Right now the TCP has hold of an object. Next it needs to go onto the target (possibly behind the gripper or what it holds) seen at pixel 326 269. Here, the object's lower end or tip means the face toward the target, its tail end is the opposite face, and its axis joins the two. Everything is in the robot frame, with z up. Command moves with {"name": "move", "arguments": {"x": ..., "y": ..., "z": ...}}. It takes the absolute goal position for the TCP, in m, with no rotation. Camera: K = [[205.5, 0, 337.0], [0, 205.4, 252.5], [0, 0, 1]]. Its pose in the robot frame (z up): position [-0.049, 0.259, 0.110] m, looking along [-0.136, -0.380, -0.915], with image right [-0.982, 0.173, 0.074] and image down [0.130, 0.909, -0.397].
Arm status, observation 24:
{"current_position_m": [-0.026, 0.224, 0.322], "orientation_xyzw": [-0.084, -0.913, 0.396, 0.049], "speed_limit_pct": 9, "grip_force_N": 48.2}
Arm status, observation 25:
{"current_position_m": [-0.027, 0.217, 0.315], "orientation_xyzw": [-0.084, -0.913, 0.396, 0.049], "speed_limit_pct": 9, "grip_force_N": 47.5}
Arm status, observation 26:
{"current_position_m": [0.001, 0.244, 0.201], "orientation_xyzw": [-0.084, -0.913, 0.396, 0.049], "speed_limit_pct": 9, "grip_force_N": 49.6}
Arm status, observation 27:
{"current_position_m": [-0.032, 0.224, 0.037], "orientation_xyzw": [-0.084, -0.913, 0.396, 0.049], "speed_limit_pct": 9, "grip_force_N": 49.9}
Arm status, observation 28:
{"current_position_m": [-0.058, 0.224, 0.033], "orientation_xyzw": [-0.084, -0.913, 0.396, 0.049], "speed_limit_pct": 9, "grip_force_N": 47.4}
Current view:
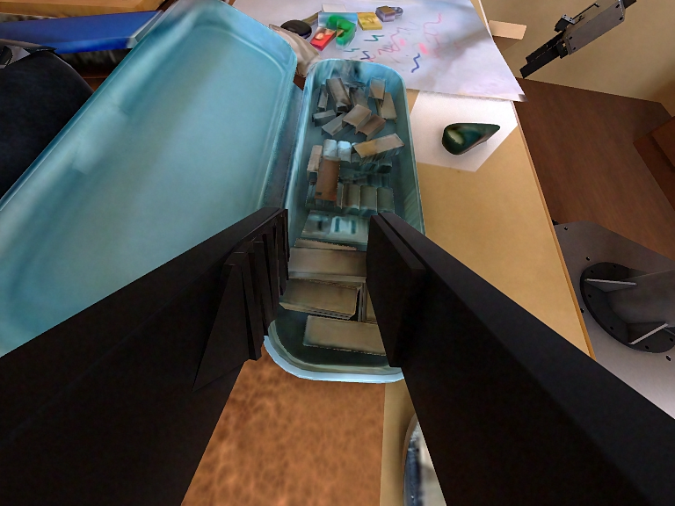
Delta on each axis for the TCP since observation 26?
[-0.059, -0.020, -0.168]
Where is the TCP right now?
[-0.058, 0.224, 0.033]
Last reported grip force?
47.4 N
